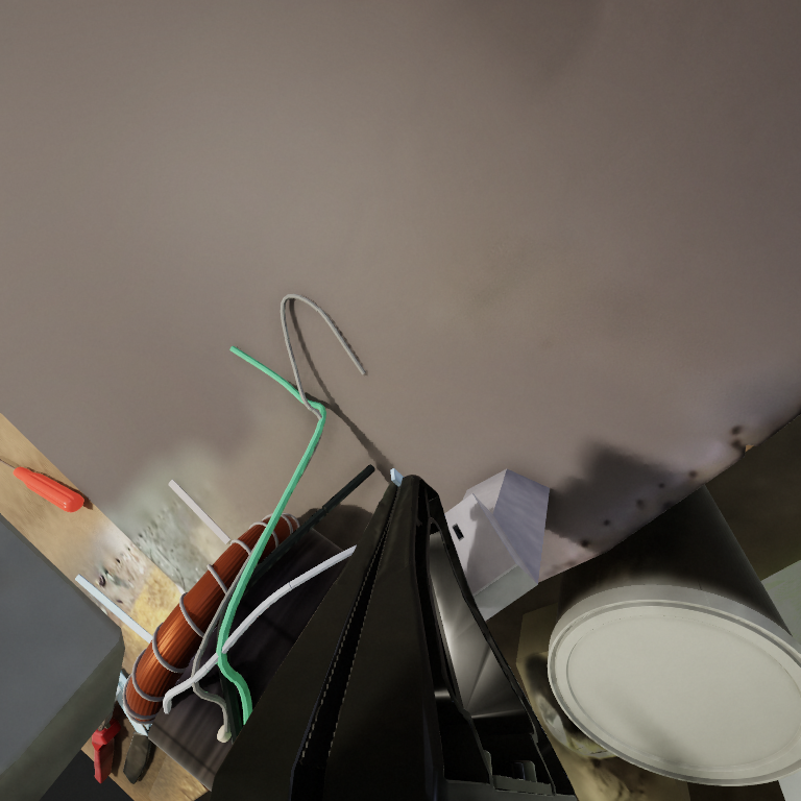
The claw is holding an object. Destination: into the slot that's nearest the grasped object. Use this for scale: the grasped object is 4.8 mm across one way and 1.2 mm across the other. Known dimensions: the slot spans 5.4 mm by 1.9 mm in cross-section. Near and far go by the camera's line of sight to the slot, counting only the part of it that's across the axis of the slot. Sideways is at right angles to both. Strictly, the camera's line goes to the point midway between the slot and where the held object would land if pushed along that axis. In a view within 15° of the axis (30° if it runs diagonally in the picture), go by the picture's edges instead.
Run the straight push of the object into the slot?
No. Roll the object 12° counterclockwise, as seen from its tail end. Then push it straight in.
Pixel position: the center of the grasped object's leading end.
(445, 521)
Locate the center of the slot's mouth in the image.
(458, 531)
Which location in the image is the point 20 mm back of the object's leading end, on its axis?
(413, 492)
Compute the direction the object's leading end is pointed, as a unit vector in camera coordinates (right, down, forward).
[0.54, 0.60, 0.59]
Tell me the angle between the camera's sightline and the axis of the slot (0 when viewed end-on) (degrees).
37
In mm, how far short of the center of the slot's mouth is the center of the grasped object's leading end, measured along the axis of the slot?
9 mm
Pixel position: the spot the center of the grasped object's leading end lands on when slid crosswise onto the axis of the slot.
(445, 520)
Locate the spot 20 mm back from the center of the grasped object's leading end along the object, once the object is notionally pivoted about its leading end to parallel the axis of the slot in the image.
(413, 492)
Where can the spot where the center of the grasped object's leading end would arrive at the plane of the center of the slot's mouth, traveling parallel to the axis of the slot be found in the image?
(457, 533)
